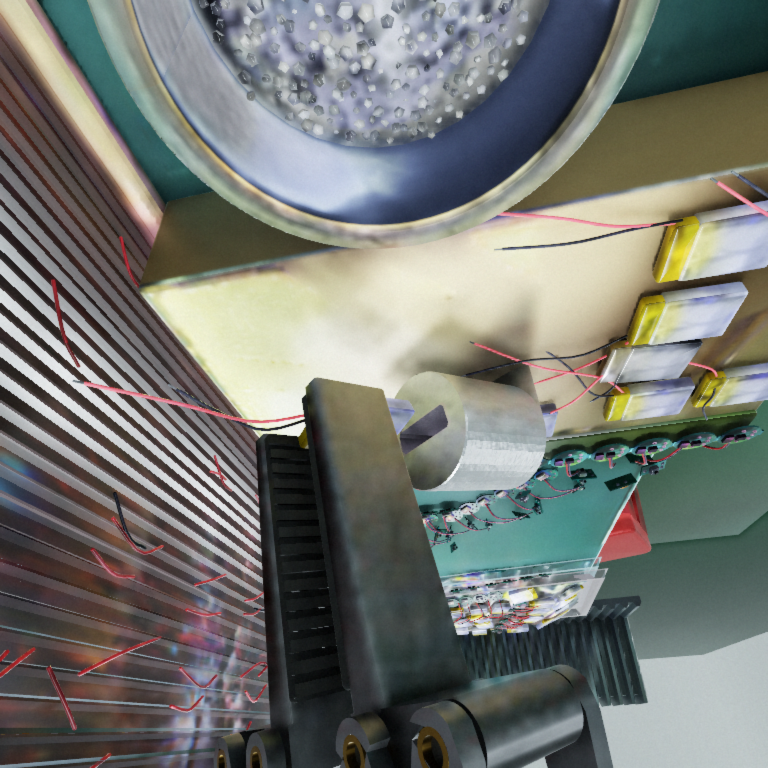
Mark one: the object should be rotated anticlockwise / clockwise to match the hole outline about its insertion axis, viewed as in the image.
clockwise
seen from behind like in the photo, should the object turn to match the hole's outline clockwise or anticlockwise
clockwise
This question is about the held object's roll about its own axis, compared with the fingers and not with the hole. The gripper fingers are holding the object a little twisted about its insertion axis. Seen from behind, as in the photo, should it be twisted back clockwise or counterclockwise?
Clockwise
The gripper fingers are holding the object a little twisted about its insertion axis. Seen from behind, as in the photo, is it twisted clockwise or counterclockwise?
Counterclockwise
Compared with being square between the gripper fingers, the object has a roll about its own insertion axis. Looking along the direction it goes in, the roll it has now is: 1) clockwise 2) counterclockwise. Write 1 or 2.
2
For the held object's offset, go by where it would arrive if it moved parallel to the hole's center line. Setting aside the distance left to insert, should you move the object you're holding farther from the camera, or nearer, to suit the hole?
Nearer
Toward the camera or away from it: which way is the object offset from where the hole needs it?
Away
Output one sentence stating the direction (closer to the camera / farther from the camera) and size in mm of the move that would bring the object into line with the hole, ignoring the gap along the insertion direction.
Move it 2.7 mm closer to the camera.
